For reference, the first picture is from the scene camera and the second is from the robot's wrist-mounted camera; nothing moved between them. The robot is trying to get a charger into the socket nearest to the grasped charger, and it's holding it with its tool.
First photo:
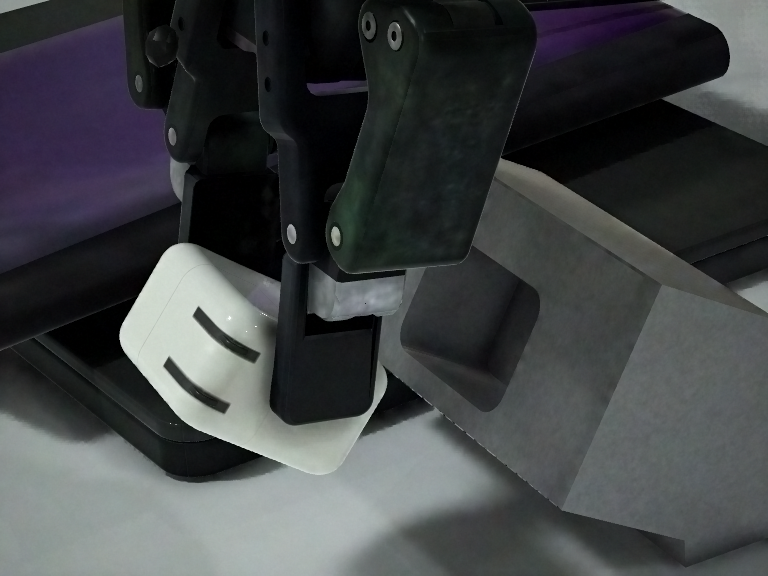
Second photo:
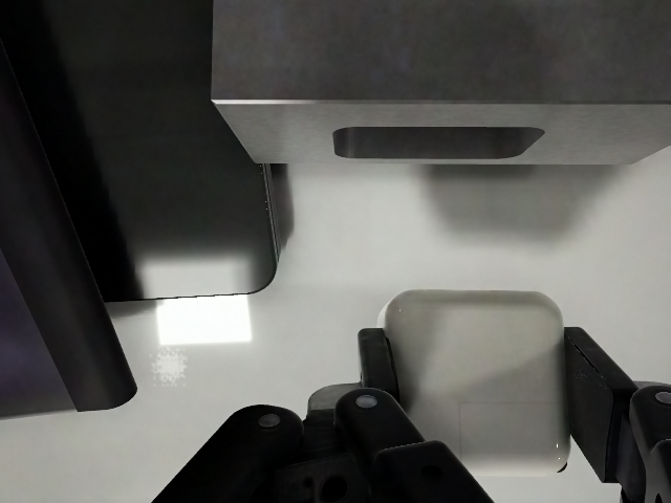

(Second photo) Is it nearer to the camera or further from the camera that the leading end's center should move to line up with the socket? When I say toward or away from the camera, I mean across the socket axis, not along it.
nearer
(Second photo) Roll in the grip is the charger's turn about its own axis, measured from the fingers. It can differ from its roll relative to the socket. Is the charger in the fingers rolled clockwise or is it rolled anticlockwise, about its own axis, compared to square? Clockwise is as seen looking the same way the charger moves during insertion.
clockwise
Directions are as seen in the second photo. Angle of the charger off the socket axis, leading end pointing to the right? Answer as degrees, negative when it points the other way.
-1
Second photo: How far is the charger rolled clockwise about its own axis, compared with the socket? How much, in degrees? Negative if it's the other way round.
4
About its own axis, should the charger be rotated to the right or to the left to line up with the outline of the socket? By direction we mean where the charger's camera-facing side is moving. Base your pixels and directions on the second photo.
left
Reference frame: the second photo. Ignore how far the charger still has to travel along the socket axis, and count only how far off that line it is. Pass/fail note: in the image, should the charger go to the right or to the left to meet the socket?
To the left
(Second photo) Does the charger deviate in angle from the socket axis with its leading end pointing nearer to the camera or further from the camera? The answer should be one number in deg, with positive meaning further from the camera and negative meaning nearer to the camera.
7
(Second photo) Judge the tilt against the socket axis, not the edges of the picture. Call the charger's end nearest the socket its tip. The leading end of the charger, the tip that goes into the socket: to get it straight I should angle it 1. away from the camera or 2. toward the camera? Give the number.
2
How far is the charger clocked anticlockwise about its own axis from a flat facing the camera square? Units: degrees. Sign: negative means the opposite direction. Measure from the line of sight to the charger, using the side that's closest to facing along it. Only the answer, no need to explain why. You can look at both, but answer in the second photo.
-14
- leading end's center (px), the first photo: [330, 390]
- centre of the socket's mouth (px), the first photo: [467, 320]
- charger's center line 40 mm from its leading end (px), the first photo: [189, 332]
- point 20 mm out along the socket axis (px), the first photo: [399, 300]
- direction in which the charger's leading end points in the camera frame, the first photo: [0.74, 0.34, 0.58]
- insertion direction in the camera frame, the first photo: [0.79, 0.23, 0.56]
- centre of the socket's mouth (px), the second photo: [432, 144]
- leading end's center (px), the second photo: [464, 294]
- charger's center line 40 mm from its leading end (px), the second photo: [469, 449]
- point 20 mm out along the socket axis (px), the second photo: [432, 227]
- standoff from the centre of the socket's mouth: 35.5 mm
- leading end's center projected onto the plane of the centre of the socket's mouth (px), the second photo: [463, 164]
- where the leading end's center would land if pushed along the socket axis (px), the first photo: [454, 423]
